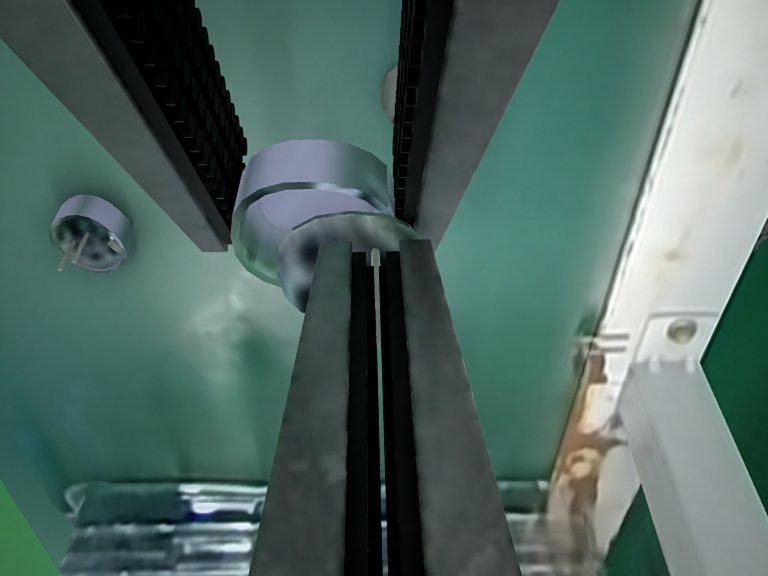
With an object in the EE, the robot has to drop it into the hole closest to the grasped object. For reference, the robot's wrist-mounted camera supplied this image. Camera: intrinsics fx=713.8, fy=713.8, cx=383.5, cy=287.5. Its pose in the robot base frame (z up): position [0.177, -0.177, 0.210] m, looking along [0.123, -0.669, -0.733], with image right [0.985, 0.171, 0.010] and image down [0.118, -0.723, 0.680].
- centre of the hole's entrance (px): (315, 239)
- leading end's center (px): (353, 267)
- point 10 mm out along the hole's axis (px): (311, 281)
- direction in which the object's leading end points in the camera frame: [-0.02, -0.53, 0.84]
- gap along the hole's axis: 0.4 cm
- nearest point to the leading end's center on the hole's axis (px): (313, 256)
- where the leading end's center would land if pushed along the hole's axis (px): (353, 250)

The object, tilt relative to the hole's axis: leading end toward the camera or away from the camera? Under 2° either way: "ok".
away

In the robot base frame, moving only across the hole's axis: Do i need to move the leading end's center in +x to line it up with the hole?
no

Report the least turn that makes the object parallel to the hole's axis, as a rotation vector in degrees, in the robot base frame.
[11, 1, 0]

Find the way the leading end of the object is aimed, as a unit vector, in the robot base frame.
[0.02, -0.18, -0.98]

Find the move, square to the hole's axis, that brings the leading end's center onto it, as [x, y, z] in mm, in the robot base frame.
[-6.4, 1.2, 0.0]

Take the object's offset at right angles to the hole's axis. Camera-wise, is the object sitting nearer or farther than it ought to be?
farther

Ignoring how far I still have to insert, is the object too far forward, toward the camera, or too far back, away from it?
It's too far back.
